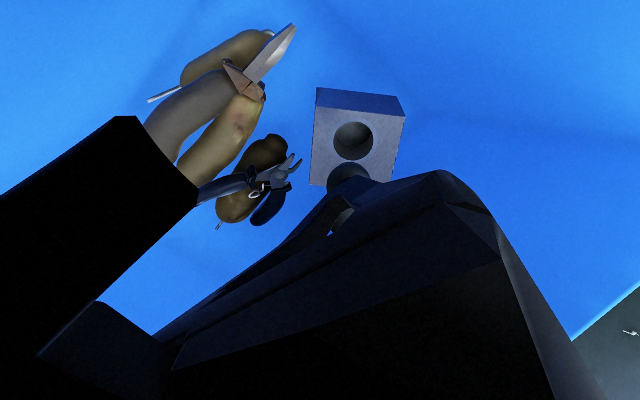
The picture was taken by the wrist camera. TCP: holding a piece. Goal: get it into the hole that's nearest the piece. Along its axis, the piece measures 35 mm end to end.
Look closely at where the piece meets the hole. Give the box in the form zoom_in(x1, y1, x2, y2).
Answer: zoom_in(300, 90, 470, 260)
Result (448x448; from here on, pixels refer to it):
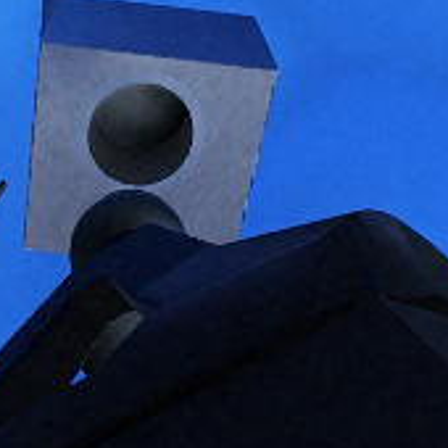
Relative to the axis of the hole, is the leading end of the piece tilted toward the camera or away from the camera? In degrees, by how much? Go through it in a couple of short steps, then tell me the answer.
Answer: Leading end at (131, 227)
30 mm back along its center line: (123, 325)
If it were straight, that would be at (126, 327)
The difference has a component of 1.9 px toward the camera
At about 6.31 px/mm, that's 1.9 / 6.31 = 0.3 mm
Its back end leans asin(0.3 / 30) = 1° that way, so its leading end points away from the camera
So: away, 1°
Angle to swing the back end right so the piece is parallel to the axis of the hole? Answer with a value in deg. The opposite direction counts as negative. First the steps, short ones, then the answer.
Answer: Leading end at (131, 227)
30 mm back along its center line: (123, 325)
If it were straight, that would be at (126, 327)
The difference has a component of 3.0 px left
At about 7.54 px/mm, that's 3.0 / 7.54 = 0.4 mm
Its back end leans asin(0.4 / 30) = 1° that way, so its leading end points right
So: 1
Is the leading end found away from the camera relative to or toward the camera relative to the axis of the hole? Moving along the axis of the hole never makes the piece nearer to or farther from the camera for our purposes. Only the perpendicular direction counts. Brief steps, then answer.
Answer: Leading end at (131, 227), hole at (139, 135)
Gap along the axis ≈ 35.0 mm
Pushed straight in, it lands at (136, 150)
Its miss has a component of 15.1 px away from the camera
Scale that way ≈ 4.77 px/mm
Offset = 15.1 / 4.77 = 3.2 mm
So: away
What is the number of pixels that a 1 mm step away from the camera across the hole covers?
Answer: 4.8
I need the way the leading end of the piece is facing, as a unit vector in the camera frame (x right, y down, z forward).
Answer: [0.12, -0.50, 0.86]
